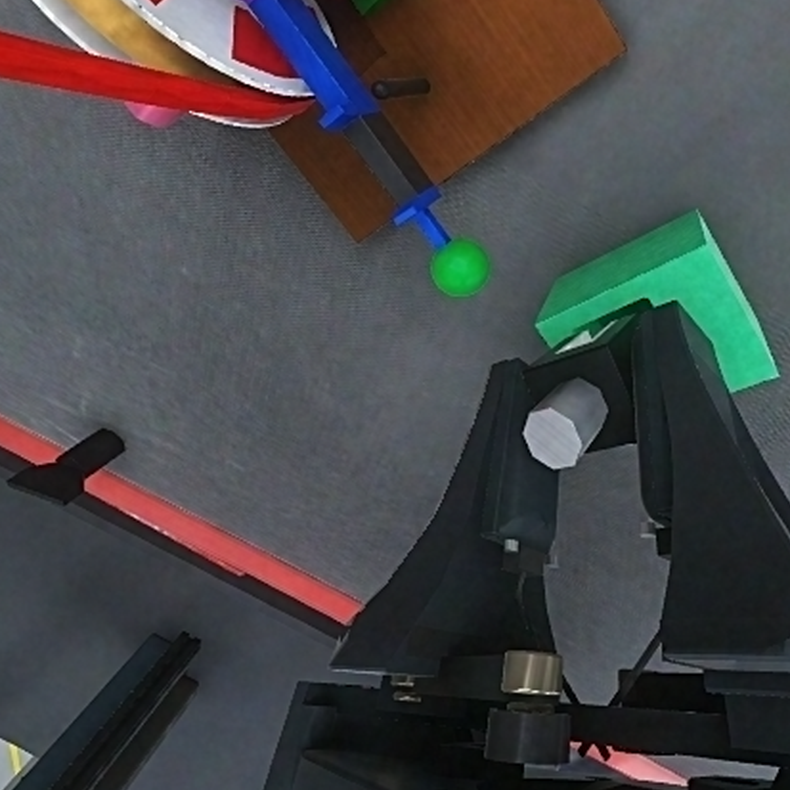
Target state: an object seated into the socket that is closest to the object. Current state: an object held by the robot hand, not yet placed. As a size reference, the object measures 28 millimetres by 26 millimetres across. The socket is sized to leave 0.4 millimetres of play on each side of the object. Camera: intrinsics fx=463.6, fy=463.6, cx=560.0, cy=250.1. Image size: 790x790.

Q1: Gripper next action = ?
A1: Swing the object's rear end 15.1° right and 10.4° away from the camera, pivoting on its leading end. Roll it 2.4° counterclockwise, as seen from its rear end. Move the object 3 mm right and 1 mm towards the camera. Then slide it straight in.

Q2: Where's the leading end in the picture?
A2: (617, 362)

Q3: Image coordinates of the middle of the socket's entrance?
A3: (627, 346)

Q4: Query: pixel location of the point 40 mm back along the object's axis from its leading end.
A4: (564, 424)

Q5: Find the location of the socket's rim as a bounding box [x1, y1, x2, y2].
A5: [570, 295, 686, 391]

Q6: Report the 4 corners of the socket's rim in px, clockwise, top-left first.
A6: (570, 330), (647, 295), (686, 361), (610, 391)

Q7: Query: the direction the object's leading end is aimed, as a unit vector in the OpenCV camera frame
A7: [0.43, -0.15, 0.89]

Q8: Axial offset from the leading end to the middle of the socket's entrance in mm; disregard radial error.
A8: 9 mm

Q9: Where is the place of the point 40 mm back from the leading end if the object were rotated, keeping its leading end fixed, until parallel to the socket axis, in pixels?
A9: (604, 461)

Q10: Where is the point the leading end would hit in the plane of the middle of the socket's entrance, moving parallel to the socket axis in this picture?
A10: (619, 346)

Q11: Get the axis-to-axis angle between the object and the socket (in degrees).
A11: 18.2°
